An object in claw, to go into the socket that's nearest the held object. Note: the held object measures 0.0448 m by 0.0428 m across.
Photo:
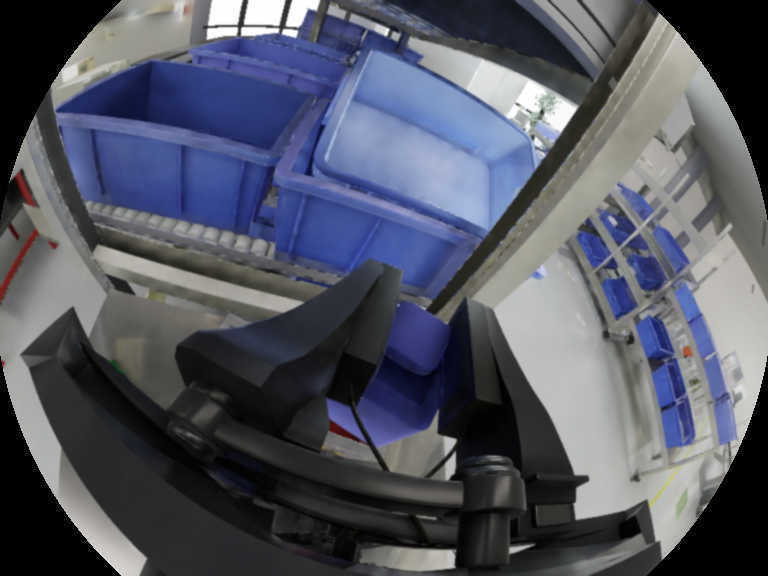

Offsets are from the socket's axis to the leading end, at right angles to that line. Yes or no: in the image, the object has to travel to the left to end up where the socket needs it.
No
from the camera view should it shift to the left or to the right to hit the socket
to the right
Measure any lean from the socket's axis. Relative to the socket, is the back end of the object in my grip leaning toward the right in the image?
No
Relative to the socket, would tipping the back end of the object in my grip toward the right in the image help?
Yes
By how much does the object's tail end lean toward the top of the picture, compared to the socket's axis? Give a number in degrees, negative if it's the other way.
4
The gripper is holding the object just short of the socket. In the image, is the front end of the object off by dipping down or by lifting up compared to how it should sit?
down
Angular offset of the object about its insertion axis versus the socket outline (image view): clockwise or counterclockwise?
clockwise
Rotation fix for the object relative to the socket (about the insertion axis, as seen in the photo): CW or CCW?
CCW
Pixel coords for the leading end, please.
[364, 401]
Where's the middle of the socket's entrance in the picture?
[358, 414]
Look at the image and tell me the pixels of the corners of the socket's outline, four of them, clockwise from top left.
[341, 379], [392, 399], [376, 448], [321, 428]
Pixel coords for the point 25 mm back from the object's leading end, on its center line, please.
[374, 389]
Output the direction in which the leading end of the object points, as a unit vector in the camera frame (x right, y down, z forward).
[-0.26, 0.61, 0.75]
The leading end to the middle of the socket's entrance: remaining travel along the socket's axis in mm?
Can't tell exactly at this size: roughly 49 to 73 mm. A closer look would settle it.
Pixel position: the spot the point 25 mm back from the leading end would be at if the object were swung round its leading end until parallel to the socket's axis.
[376, 392]
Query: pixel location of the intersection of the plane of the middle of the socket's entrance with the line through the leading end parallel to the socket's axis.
[345, 414]
